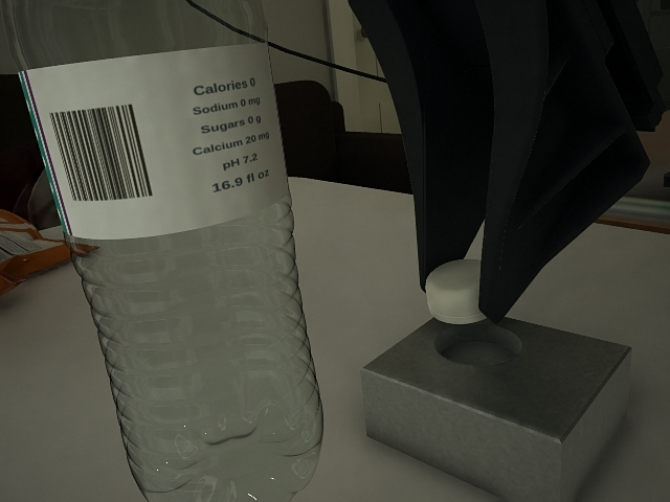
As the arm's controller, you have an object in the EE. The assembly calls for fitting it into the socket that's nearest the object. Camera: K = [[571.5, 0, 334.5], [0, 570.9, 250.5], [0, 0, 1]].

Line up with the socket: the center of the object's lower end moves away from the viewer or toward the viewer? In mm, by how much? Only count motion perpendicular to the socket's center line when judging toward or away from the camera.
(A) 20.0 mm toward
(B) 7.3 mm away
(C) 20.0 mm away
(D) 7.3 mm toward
A

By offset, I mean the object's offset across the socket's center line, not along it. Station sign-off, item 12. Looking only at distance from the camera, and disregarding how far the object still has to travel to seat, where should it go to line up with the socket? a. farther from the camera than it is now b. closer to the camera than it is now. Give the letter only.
b

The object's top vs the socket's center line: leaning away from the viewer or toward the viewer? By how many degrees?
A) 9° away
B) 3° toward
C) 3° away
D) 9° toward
D

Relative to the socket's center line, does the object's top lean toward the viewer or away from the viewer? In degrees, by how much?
9° toward
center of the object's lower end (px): (465, 302)
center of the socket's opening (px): (477, 343)
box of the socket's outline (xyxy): [434, 323, 521, 365]
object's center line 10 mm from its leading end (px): (461, 280)
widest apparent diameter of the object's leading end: 75 px
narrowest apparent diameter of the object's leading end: 40 px
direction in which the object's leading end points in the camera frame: [0.25, 0.87, 0.43]
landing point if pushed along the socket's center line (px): (465, 318)
